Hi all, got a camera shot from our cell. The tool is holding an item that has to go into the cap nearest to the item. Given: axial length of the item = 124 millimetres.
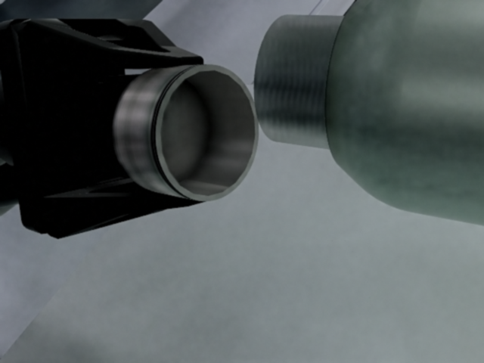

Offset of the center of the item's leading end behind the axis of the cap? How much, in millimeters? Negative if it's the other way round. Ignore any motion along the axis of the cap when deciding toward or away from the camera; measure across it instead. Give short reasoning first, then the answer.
Leading end at (285, 79), cap at (211, 133)
Gap along the axis ≈ 33.1 mm
Pushed straight in, it lands at (219, 80)
Its miss has a component of 6.4 px away from the viewer
Scale that way ≈ 1.99 px/mm
Offset = 6.4 / 1.99 = 3.2 mm
Answer: +3.2

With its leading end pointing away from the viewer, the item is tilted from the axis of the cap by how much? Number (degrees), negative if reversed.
-15

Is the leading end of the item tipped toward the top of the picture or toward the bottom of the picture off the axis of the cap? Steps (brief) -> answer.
Leading end at (285, 79)
50 mm back along its center line: (437, 92)
If it were straight, that would be at (422, 77)
The difference has a component of 12.5 px toward the bottom of the picture
At about 3.58 px/mm, that's 12.5 / 3.58 = 3.5 mm
Its rear end leans asin(3.5 / 50) = 4° that way, so its leading end points toward the top of the picture
Answer: up
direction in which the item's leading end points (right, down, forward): [-0.85, -0.16, 0.49]
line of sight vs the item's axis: 63°
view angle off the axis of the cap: 41°
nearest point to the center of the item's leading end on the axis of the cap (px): (276, 139)
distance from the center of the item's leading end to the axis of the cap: 20.1 mm
